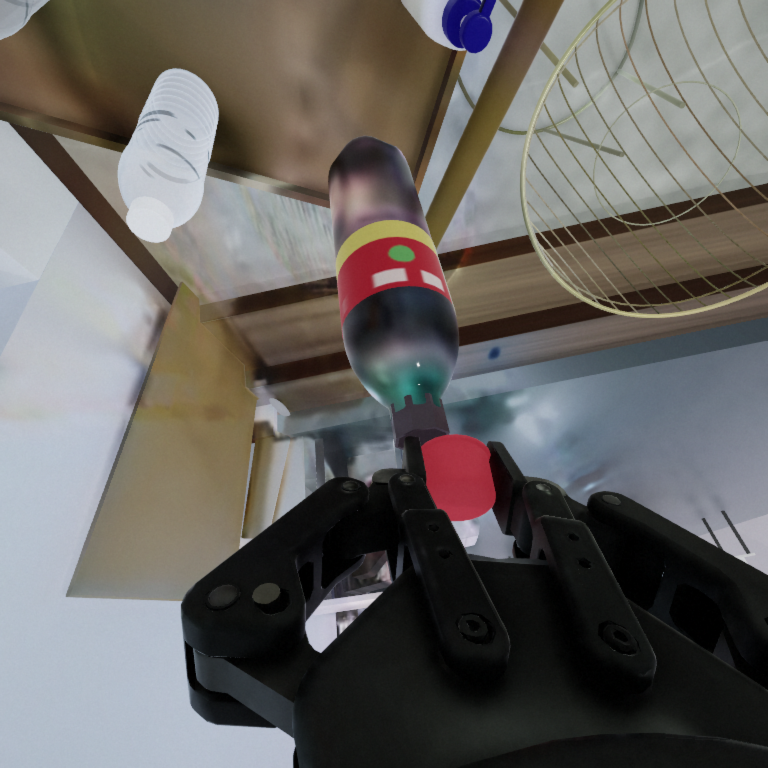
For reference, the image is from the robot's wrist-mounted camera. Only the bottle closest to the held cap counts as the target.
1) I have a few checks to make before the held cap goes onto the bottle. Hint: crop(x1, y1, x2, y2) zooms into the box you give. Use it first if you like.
crop(380, 360, 540, 520)
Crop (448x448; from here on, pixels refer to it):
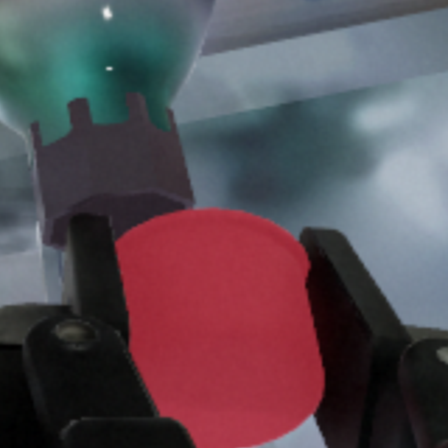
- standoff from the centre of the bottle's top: 11.9 mm
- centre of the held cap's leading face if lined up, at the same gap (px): (131, 294)
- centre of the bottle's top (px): (116, 224)
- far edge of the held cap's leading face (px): (211, 344)
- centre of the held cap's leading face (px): (202, 280)

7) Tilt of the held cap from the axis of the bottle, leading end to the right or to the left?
right

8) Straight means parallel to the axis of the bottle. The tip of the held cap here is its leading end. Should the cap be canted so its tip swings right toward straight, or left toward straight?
Left
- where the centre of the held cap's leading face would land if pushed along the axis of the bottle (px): (184, 210)

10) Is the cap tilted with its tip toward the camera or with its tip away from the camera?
It's tilted 20° with its tip away from the camera.

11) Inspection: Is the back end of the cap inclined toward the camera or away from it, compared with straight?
The back end is inclined 20° toward the camera.
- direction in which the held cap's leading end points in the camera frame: [0.05, -0.63, 0.78]
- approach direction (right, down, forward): [-0.14, -0.83, 0.54]
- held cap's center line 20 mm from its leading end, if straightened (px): (235, 409)
